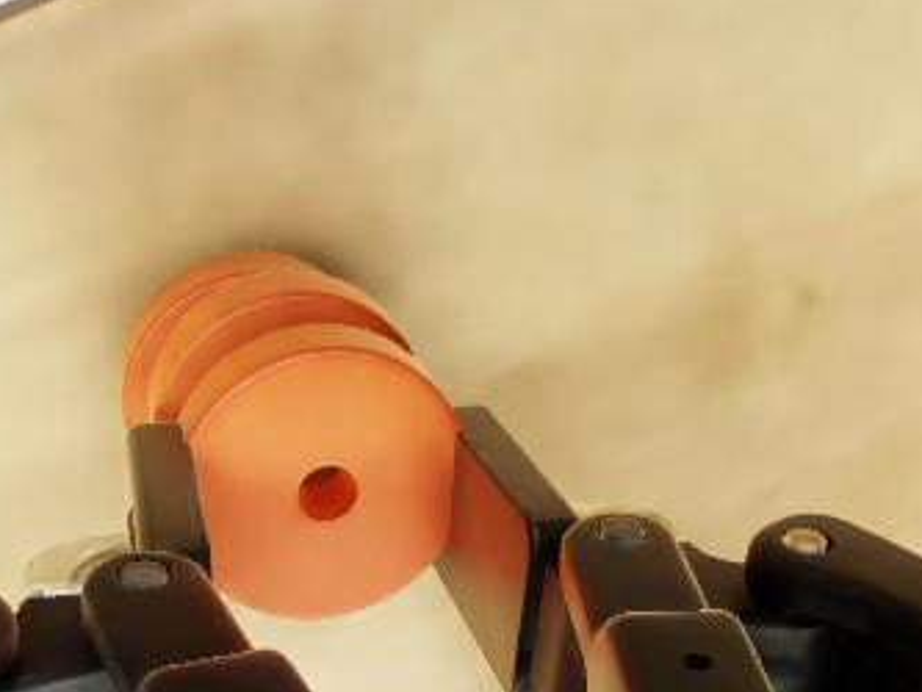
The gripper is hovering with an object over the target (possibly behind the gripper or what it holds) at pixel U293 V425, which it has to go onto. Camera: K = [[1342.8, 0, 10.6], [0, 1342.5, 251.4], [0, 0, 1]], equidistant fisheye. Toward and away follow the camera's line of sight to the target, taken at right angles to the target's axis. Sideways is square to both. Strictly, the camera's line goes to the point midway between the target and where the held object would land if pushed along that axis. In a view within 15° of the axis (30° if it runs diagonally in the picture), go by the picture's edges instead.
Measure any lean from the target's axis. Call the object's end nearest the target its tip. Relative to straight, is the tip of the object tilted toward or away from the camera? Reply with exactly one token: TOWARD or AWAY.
AWAY
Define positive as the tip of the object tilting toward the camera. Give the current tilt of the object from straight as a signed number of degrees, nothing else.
-3
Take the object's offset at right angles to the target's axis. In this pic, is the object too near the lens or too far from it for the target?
Too far
